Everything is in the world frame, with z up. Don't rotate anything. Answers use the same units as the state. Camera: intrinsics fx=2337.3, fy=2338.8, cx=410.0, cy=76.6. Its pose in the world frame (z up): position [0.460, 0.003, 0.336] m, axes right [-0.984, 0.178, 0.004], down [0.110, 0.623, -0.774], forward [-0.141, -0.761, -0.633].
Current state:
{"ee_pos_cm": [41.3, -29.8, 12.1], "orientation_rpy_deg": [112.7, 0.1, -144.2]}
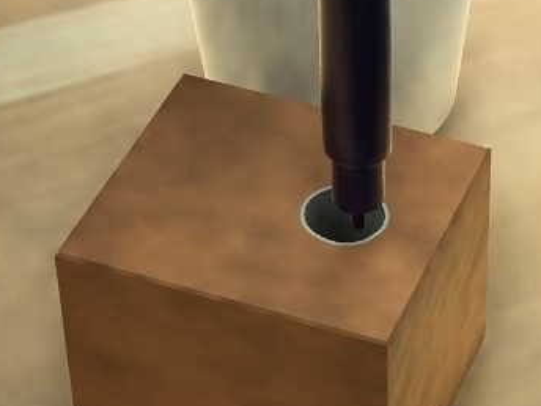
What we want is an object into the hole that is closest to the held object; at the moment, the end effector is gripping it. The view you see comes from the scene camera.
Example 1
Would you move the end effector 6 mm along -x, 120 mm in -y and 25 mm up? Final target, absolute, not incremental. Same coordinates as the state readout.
[40.7, -41.8, 14.6]
